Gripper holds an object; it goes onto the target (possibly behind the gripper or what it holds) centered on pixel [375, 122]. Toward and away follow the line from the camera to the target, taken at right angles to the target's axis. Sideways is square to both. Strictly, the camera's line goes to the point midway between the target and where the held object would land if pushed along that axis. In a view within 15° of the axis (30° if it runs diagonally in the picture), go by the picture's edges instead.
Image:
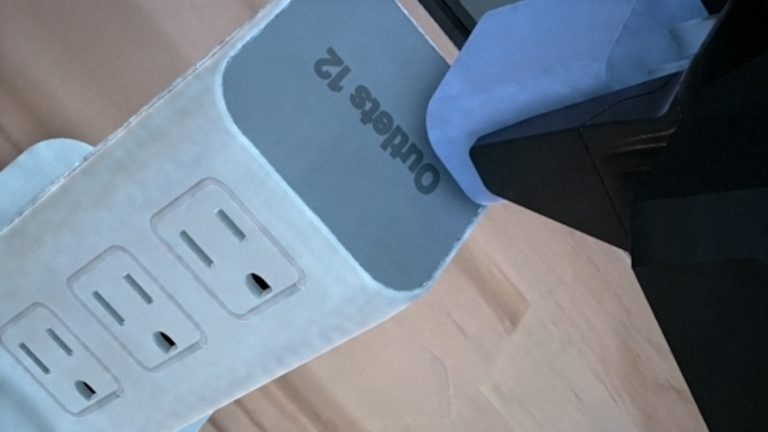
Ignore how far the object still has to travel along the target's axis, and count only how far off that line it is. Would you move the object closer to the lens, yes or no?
Yes
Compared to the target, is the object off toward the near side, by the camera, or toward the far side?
Toward the far side, 25.3 mm.
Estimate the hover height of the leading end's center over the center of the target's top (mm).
6.0
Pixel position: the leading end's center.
(489, 106)
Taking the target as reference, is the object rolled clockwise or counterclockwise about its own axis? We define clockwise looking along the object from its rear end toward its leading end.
counterclockwise
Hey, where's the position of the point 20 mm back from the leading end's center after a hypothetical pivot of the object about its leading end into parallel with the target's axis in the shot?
(556, 63)
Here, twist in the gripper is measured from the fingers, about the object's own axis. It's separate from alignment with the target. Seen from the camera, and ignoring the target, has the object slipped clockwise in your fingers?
No
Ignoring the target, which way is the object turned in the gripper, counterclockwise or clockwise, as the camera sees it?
It's turned counterclockwise in the gripper.
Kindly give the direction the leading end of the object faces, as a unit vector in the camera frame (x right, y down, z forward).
[-0.72, 0.14, 0.68]
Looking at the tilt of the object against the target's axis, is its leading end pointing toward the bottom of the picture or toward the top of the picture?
up
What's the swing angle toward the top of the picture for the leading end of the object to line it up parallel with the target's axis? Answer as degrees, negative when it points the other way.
-14.5
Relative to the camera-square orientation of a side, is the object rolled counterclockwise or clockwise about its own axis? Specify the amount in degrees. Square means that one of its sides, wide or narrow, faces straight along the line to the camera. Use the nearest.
32.6 degrees counterclockwise
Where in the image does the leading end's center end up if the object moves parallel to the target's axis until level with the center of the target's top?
(471, 118)
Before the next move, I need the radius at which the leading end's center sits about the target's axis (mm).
27.2
